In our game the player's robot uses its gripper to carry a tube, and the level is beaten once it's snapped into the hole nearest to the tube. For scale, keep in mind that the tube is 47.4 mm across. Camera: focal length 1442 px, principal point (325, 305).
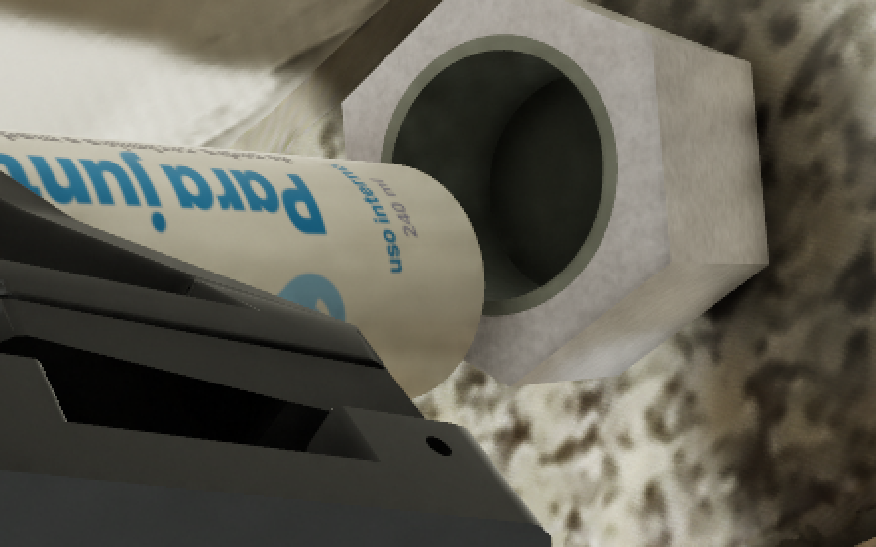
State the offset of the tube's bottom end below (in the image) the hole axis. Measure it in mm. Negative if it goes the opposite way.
22.3
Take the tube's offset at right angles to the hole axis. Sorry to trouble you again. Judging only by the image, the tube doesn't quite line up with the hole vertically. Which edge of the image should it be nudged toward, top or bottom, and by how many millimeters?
Top, 22.3 mm
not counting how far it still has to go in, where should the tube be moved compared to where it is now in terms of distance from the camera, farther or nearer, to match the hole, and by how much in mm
nearer, 16.2 mm
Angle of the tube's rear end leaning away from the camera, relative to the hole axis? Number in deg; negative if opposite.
0
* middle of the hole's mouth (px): (491, 175)
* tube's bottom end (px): (382, 283)
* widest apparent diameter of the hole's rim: 252 px
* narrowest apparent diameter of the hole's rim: 211 px
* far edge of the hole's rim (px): (390, 174)
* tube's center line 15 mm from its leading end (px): (335, 284)
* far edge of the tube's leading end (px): (291, 276)
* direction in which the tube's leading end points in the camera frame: [0.63, -0.02, 0.78]
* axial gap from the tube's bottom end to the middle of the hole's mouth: 12.3 mm
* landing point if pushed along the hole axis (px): (418, 283)
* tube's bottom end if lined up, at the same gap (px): (456, 172)
